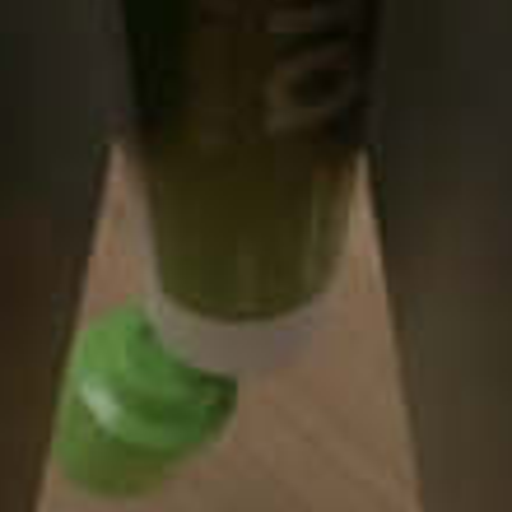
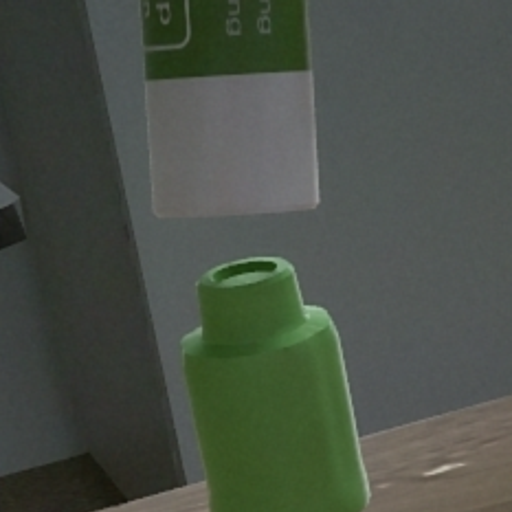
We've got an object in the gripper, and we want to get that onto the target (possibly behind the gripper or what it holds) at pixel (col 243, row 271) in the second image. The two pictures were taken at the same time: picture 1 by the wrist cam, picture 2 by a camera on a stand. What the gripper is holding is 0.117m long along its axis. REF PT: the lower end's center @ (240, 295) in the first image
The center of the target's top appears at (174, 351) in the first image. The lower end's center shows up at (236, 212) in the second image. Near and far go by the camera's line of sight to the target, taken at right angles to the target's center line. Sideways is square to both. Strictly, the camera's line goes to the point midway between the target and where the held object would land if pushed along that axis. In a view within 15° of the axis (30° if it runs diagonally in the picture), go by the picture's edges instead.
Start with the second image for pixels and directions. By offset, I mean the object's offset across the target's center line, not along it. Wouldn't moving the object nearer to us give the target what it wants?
No
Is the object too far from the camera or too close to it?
Too close to the camera, by 5 mm.
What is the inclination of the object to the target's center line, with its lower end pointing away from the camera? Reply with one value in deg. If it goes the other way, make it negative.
-14
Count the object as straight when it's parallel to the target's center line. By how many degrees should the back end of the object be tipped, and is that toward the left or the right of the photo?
8°, toward the left.
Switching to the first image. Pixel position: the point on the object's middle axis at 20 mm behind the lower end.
(240, 195)
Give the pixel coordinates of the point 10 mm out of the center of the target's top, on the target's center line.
(200, 313)
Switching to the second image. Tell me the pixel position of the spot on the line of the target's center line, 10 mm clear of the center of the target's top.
(225, 181)
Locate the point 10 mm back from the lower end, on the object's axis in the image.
(230, 115)
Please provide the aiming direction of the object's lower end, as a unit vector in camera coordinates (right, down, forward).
[0.06, 0.99, 0.11]
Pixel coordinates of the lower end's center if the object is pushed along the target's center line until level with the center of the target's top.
(251, 284)
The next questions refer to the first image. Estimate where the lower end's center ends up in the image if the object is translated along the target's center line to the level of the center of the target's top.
(218, 325)
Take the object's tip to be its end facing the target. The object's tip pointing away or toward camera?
away
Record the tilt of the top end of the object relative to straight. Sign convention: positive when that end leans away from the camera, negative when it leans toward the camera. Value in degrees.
-8°
